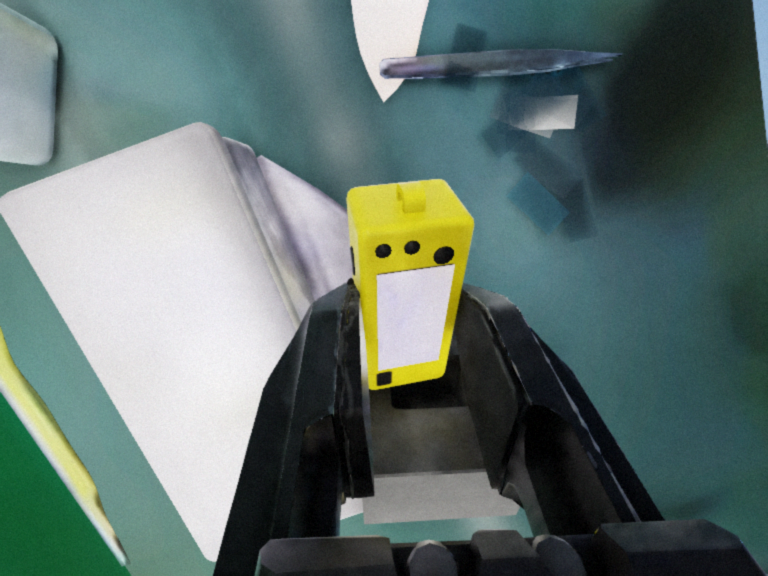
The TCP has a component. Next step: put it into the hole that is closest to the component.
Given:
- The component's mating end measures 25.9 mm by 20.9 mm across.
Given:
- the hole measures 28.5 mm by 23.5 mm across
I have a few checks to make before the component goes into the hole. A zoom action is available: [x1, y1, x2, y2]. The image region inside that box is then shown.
[280, 130, 670, 520]
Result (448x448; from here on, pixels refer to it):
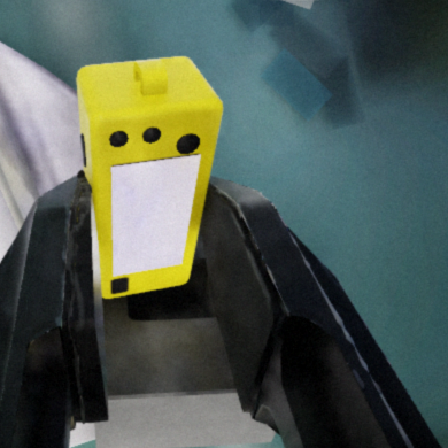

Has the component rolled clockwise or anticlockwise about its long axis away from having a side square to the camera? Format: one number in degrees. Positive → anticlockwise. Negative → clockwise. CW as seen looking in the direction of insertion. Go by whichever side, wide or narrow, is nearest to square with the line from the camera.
16.3

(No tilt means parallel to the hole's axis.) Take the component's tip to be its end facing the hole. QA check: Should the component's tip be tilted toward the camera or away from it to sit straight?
The tip should be tilted 6.5° toward the camera.

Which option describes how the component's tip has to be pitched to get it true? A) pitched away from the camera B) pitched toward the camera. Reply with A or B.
B

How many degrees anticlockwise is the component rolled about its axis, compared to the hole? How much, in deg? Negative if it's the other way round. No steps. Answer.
8.9

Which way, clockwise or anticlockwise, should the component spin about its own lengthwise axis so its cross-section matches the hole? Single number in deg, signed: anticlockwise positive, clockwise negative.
-8.9

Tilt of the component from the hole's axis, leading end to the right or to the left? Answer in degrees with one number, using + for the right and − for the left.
-0.8

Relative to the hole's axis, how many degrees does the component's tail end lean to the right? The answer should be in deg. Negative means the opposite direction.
0.8
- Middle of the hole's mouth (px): (172, 286)
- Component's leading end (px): (137, 265)
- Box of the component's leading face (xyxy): [89, 232, 188, 302]
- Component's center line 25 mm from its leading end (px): (140, 206)
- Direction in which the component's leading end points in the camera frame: [0.00, 0.73, 0.68]
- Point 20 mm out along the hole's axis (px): (177, 239)
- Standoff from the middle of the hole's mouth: 8.4 mm
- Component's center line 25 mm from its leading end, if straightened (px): (139, 199)
